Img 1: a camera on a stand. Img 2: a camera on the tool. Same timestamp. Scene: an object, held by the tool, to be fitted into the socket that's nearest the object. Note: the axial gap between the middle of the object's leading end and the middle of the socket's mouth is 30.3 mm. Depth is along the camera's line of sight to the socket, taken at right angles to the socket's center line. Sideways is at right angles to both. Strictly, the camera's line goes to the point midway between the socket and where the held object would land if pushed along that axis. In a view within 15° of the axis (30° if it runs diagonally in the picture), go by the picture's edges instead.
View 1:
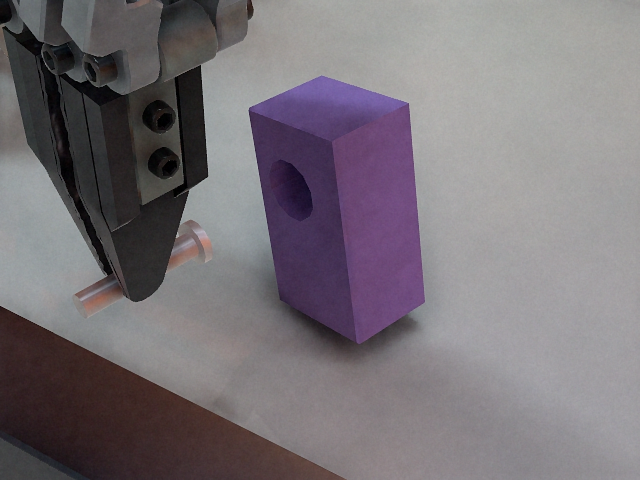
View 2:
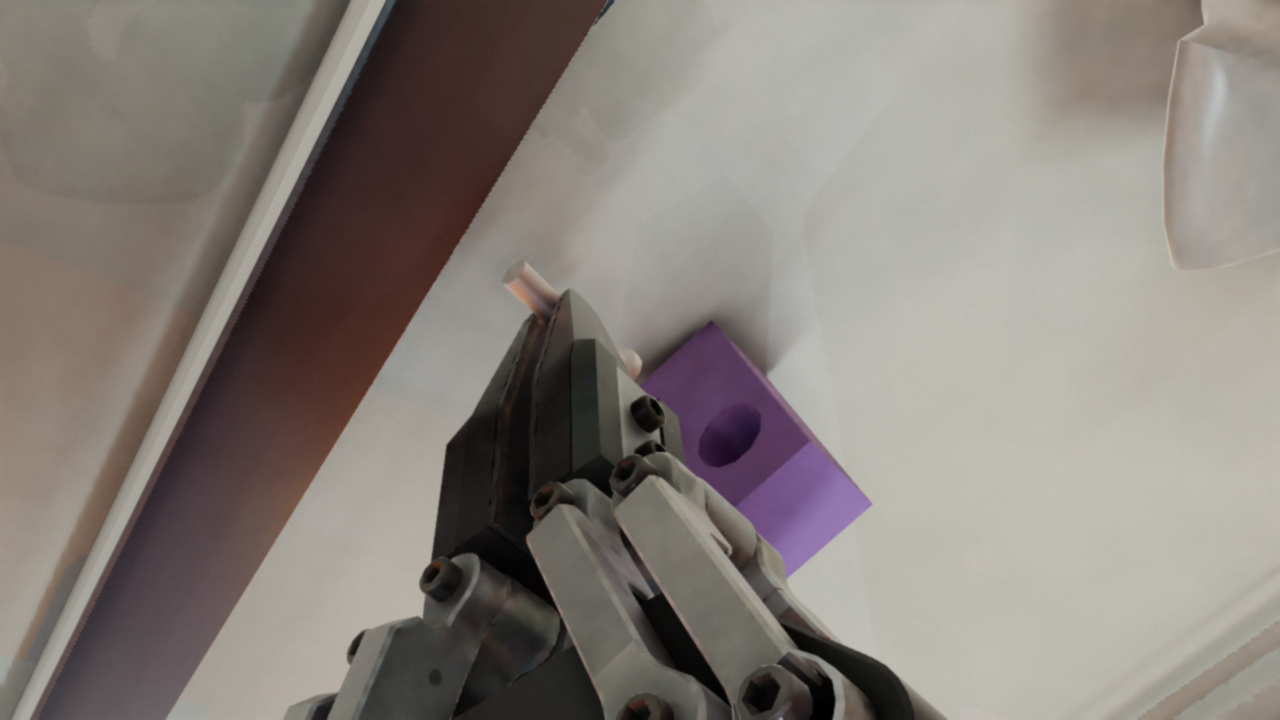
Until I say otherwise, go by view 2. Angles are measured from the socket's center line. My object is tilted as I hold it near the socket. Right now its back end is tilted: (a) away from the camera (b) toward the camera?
a

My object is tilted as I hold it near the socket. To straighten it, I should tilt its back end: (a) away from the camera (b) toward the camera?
b
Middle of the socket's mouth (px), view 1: [290, 190]
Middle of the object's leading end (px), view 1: [199, 240]
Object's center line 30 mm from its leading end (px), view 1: [79, 306]
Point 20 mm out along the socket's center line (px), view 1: [223, 225]
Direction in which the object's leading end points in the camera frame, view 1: [0.75, -0.45, 0.49]
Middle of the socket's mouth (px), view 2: [729, 434]
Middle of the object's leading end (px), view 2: [621, 376]
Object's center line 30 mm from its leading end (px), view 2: [513, 272]
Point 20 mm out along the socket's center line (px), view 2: [671, 379]
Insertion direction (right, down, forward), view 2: [0.62, 0.58, 0.53]
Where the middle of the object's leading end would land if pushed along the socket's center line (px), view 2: [714, 461]
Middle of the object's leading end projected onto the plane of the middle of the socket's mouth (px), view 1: [304, 185]
